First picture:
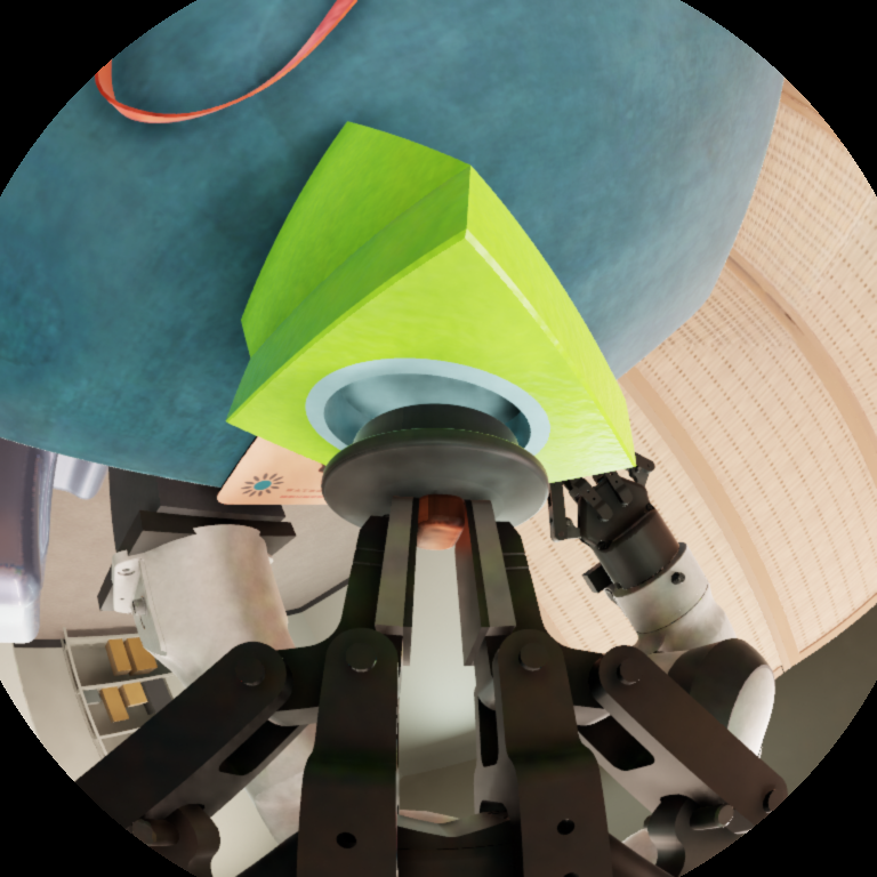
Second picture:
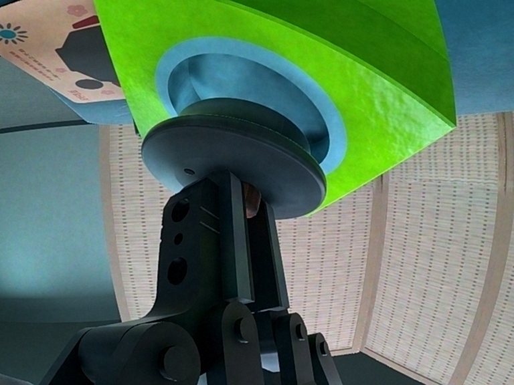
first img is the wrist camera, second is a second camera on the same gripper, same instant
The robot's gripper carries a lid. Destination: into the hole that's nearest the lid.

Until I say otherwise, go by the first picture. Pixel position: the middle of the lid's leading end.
[435, 457]

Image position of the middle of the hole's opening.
[425, 435]

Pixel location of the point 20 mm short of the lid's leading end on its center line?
[434, 520]

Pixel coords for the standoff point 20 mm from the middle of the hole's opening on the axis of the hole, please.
[418, 498]

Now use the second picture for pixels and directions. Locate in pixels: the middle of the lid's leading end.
[240, 145]

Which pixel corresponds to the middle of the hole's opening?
[242, 124]

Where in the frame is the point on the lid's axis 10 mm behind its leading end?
[233, 170]

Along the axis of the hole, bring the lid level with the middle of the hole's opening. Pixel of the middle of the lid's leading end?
[248, 130]

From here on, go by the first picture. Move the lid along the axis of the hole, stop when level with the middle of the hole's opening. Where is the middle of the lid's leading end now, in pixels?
[437, 435]

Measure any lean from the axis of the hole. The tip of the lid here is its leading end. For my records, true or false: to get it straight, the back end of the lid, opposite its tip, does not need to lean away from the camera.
False

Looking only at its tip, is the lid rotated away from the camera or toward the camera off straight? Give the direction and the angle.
Away from the camera, 10.4°
